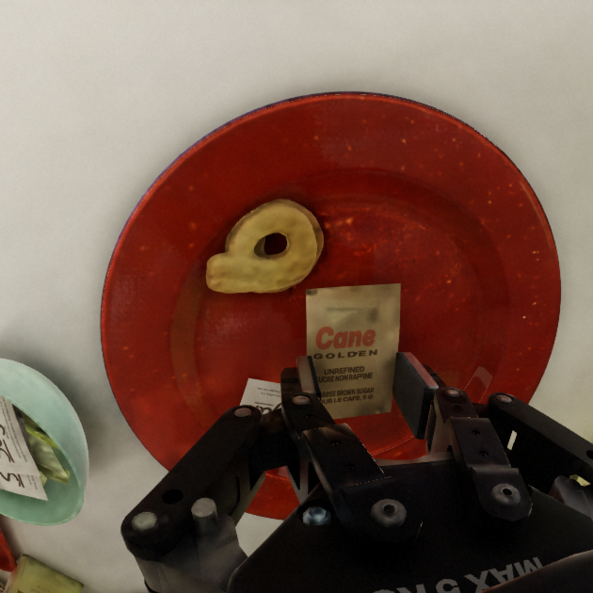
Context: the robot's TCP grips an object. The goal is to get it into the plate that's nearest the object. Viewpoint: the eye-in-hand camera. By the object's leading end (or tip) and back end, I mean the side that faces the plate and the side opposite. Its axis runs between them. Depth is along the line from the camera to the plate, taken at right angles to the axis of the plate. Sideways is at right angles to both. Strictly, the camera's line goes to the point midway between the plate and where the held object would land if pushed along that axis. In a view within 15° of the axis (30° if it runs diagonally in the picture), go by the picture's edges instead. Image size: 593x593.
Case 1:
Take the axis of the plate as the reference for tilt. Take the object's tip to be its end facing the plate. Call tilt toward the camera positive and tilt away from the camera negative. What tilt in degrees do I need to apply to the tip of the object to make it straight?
+8°
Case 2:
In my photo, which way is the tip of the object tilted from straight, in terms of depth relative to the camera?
Away from the camera
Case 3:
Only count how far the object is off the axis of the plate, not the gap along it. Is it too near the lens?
Yes
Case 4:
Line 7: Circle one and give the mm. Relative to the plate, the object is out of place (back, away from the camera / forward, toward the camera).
Forward, toward the camera, 22 mm
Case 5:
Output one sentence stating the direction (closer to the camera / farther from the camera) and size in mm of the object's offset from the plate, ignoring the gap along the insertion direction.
The object is 22 mm closer to the camera.
